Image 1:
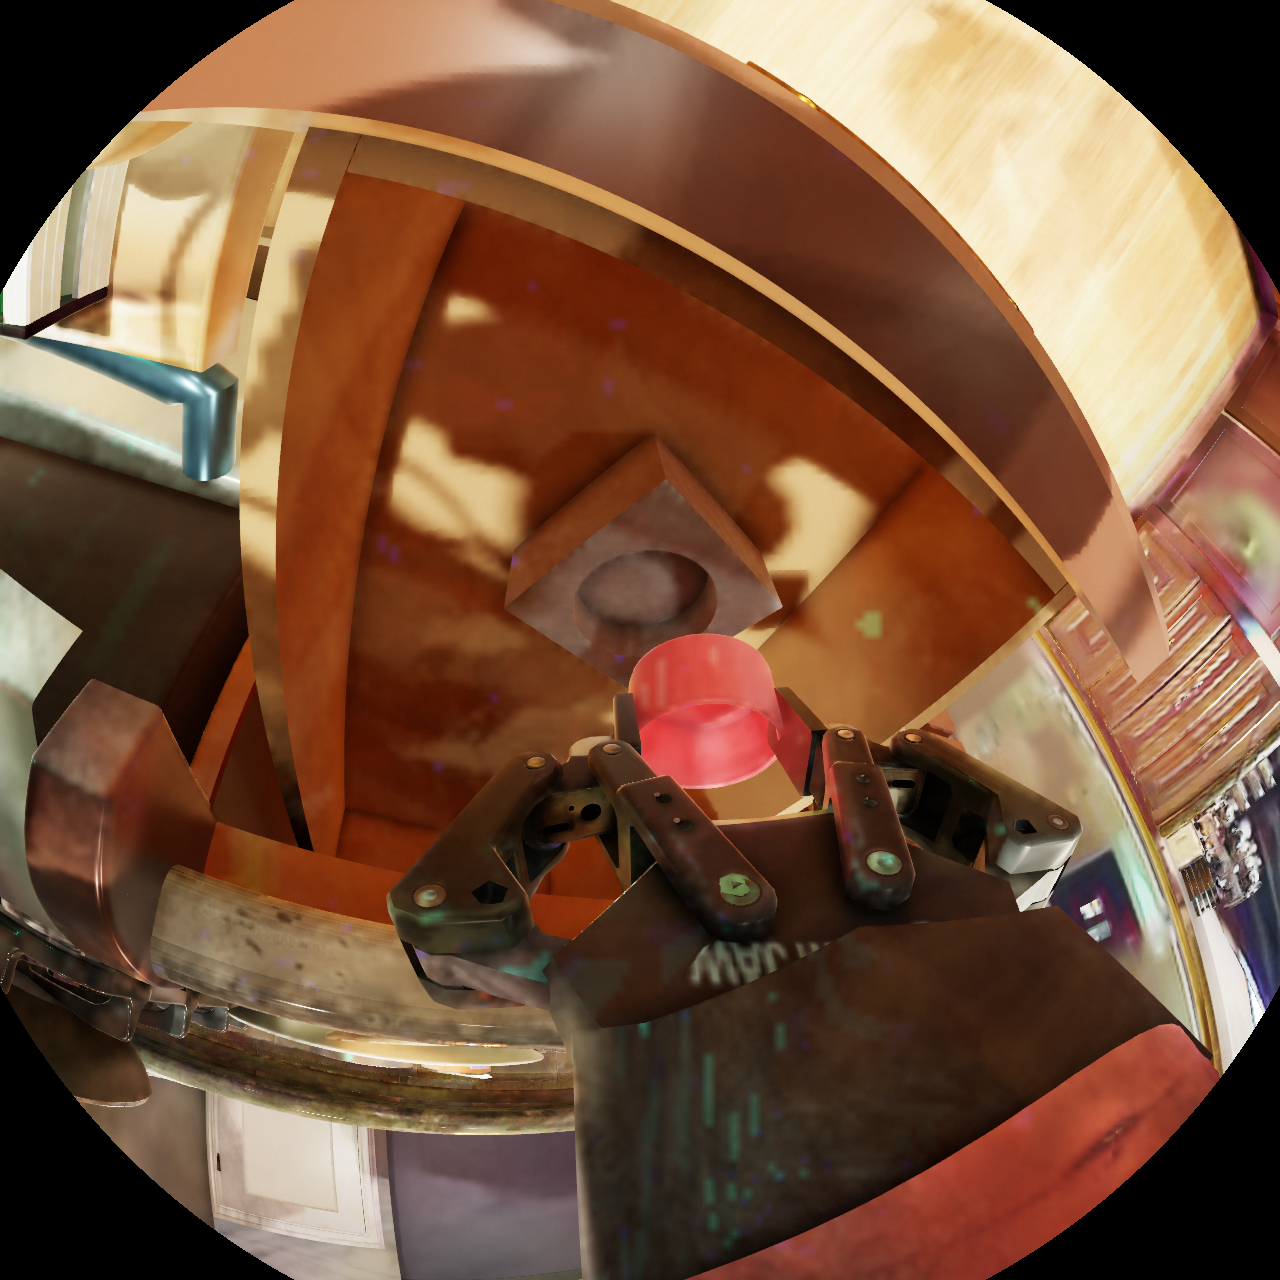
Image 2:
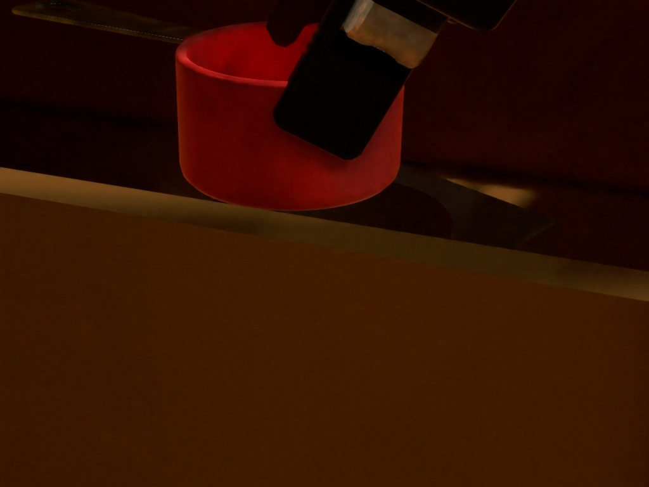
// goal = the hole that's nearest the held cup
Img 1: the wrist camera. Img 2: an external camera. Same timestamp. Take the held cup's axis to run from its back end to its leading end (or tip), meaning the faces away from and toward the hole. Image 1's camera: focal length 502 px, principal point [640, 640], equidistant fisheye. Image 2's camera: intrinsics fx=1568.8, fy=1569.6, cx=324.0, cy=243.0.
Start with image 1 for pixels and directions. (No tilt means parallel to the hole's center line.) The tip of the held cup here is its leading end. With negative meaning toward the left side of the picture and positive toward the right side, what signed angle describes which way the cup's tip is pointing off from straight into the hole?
+5°
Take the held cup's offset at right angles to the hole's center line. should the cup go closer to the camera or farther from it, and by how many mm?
closer to the camera, 17.7 mm
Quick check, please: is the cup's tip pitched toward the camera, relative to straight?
No
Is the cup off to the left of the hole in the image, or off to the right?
It's off to the right.
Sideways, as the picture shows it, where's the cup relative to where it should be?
Too far right
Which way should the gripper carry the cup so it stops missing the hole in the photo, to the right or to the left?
It should carry it to the left.
